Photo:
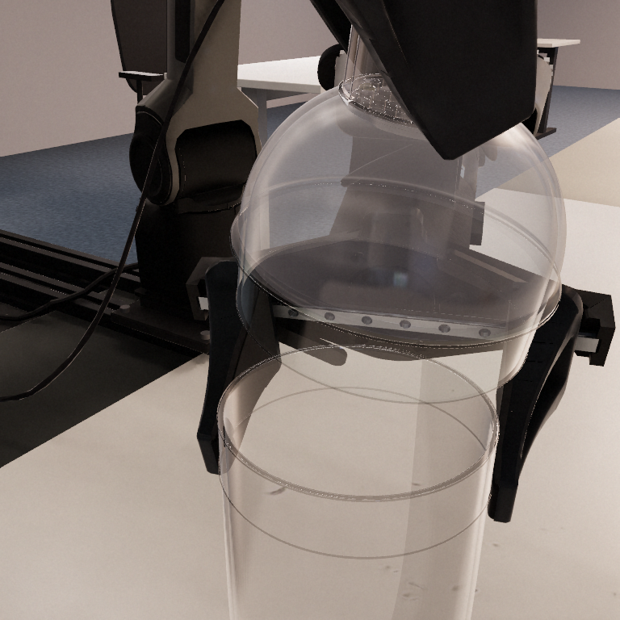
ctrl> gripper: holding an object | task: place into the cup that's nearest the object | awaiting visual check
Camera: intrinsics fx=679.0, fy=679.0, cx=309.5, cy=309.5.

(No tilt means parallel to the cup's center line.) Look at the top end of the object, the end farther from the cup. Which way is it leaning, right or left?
Right
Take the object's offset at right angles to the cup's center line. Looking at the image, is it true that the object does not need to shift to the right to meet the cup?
Yes
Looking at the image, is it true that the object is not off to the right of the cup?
No
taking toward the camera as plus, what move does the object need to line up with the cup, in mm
-5.7 mm
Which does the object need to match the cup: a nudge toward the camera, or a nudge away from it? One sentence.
It needs a nudge away from the camera.
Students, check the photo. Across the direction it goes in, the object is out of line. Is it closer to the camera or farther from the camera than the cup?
Closer
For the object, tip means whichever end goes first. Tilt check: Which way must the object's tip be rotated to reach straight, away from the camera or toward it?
The tip must be rotated 8° toward the camera.
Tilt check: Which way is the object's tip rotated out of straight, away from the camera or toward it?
The tip is rotated 8° away from the camera.
